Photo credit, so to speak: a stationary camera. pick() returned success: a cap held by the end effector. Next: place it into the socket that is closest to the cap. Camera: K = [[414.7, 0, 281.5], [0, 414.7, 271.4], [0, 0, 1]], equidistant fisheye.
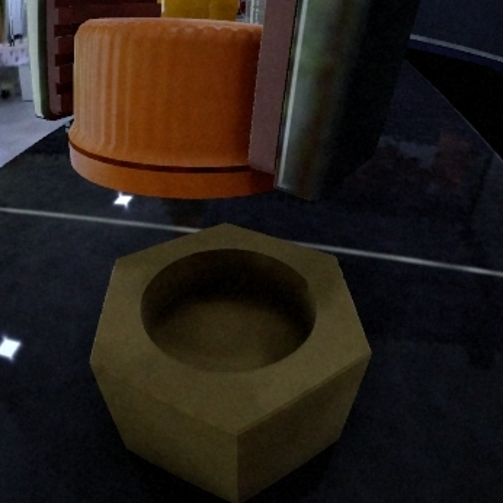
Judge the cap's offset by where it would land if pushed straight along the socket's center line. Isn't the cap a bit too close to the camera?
Yes
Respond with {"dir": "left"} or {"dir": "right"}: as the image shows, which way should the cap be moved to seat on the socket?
{"dir": "right"}
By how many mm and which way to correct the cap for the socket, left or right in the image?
6.0 mm right
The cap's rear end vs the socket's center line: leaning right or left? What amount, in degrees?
right, 4 degrees
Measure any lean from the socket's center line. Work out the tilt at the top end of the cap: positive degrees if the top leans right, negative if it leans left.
+4°
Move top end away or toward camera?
toward
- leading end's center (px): [189, 149]
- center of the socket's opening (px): [228, 301]
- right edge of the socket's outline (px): [315, 297]
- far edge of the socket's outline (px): [225, 248]
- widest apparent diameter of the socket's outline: 177 px
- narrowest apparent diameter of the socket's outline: 122 px
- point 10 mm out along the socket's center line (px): [228, 260]
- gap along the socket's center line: 34.5 mm
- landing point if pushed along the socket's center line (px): [198, 327]
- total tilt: 5 degrees
